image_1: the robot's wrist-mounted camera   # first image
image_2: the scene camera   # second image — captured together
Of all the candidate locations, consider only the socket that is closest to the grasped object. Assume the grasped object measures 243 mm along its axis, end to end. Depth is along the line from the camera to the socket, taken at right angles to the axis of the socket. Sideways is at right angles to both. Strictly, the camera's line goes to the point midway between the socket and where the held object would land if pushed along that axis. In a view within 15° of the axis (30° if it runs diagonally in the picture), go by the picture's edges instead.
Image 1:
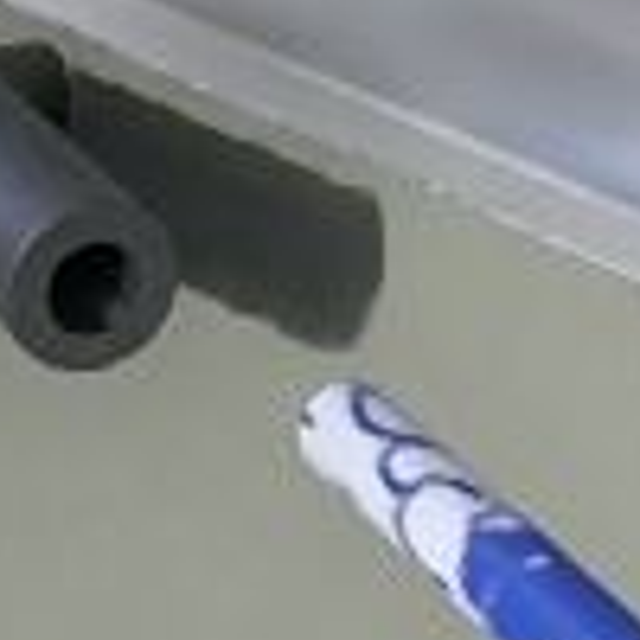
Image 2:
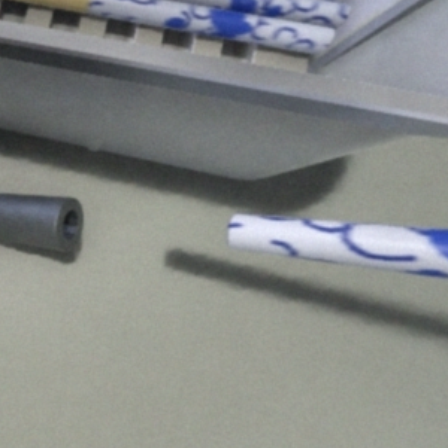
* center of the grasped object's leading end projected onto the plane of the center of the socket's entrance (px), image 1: (156, 250)
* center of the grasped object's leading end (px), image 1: (339, 420)
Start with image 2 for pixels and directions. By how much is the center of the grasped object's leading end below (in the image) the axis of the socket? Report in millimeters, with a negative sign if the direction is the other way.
-2.7
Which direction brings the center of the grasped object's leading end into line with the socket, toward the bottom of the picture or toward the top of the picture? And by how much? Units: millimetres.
2.7 mm down
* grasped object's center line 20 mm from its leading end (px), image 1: (475, 546)
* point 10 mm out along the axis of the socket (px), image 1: (145, 339)
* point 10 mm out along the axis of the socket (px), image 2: (108, 229)
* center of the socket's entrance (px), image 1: (94, 289)
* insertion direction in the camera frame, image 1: [-0.47, -0.34, 0.82]
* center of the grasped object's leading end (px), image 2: (228, 230)
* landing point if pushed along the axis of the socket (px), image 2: (81, 215)
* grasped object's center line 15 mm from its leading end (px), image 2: (336, 242)
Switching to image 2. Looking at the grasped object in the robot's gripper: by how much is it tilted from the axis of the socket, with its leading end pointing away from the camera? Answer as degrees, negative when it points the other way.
0
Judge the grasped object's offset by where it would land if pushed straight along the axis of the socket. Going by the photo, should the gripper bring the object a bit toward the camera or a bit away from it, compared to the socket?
A bit toward the camera, 4.9 mm.
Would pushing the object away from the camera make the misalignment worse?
Yes
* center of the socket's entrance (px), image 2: (70, 225)
